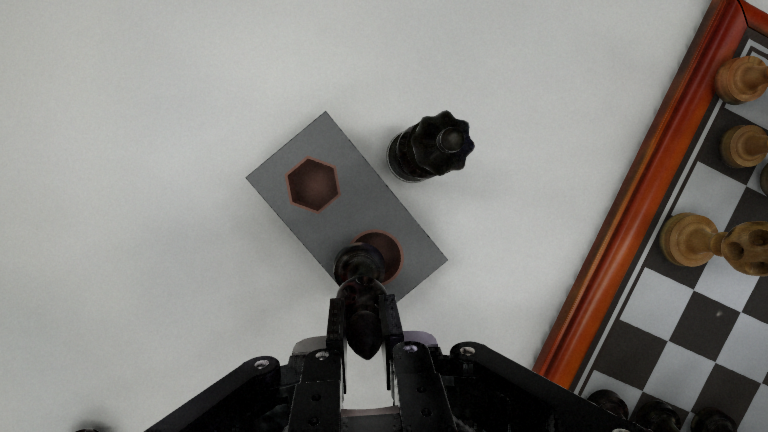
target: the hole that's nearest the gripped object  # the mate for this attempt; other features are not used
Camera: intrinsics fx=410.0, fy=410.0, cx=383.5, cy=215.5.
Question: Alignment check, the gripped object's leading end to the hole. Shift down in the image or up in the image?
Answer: Up

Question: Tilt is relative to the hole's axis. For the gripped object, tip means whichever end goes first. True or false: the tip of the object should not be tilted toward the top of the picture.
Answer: True

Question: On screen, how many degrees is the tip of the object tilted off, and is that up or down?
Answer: 11°, up
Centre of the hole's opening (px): (374, 258)
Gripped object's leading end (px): (359, 266)
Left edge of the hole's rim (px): (348, 258)
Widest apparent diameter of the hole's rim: 52 px
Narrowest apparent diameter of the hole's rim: 51 px
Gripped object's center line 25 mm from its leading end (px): (360, 285)
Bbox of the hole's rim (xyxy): [348, 232, 400, 283]
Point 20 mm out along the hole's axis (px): (376, 265)

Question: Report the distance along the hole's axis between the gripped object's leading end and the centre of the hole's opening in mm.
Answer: Unclear when looking along the axis: about 1 to 26 mm. A side view would help.
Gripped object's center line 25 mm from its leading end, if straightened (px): (359, 276)
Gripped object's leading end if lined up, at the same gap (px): (375, 259)
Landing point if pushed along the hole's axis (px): (359, 264)
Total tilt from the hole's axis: 11 degrees
